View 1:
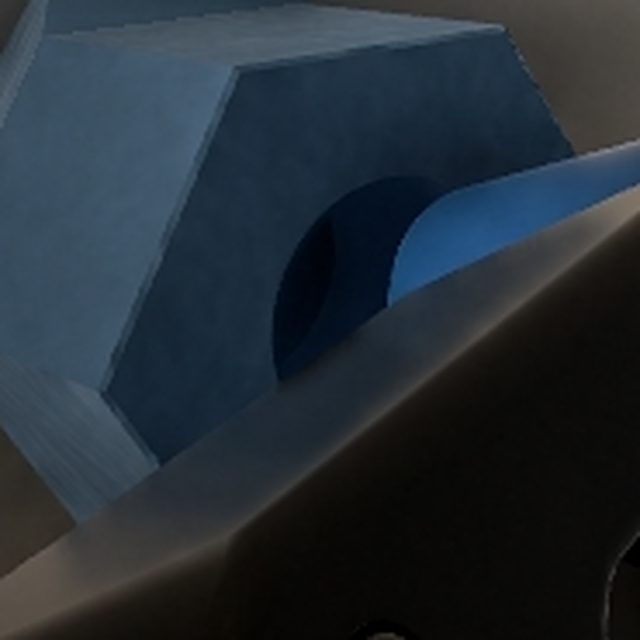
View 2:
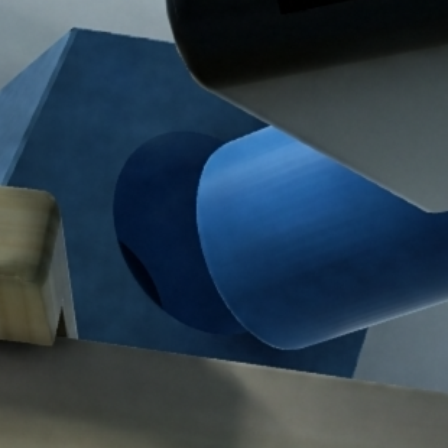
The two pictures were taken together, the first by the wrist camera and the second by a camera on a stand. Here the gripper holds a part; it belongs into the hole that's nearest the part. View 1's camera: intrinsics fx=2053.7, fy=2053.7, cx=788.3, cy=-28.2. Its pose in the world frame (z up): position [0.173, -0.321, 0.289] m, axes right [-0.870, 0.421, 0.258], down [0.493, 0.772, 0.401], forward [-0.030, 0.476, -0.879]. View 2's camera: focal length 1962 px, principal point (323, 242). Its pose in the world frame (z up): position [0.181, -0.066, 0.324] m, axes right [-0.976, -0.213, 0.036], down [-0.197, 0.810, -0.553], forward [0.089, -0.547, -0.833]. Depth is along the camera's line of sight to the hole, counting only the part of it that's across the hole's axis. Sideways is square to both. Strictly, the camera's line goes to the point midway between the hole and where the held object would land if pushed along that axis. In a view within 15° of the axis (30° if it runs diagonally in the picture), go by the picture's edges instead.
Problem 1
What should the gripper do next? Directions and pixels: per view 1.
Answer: Swing the part's tail end 19.0 degrees down in the image and 2.4 degrees towards the camera, pivoting on its leading end. Move the part 2 mm down in the image and 5 mm towards the camera. Then slide it straight in.
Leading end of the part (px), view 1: (486, 325)
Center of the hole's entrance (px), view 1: (395, 315)
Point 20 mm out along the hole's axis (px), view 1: (513, 349)
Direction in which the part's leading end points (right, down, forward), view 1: [-0.78, 0.25, 0.57]
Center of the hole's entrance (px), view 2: (207, 231)
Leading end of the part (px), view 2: (259, 247)
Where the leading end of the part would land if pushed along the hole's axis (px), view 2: (224, 268)
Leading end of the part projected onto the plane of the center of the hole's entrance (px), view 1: (439, 311)

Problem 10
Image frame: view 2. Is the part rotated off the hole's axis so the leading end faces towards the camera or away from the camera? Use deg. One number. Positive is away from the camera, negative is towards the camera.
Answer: -16.4

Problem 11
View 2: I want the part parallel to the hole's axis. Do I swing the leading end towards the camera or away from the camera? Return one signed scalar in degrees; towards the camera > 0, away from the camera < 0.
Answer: -16.4
